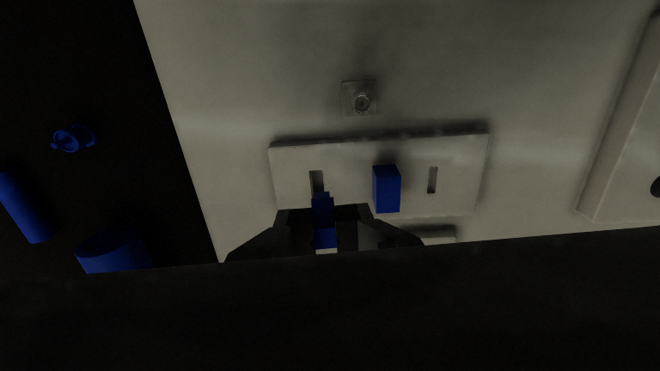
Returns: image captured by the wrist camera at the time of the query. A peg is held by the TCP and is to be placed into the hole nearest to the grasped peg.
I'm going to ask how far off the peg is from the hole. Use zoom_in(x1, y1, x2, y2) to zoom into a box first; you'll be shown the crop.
zoom_in(250, 160, 380, 290)
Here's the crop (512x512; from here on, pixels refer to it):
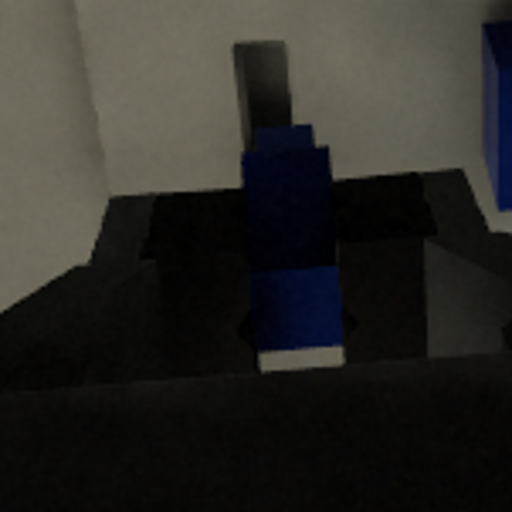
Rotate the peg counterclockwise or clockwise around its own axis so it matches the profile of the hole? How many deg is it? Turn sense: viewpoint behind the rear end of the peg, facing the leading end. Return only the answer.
0 deg
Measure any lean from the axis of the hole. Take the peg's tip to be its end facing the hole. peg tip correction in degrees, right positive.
3
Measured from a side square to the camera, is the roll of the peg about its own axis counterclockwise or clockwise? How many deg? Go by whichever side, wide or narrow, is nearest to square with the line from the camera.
counterclockwise, 2 deg
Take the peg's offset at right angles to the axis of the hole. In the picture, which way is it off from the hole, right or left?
right
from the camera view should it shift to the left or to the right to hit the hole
to the left
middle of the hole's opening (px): (265, 103)
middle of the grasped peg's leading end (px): (291, 193)
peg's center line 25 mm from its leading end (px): (296, 309)
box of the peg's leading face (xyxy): [256, 123, 323, 260]
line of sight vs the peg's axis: 28 deg
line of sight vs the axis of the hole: 27 deg
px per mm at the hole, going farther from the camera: 6.2
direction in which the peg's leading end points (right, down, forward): [-0.04, -0.39, 0.92]
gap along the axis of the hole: 25.3 mm
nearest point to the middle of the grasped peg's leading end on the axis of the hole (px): (254, 196)
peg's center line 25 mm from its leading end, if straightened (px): (283, 321)
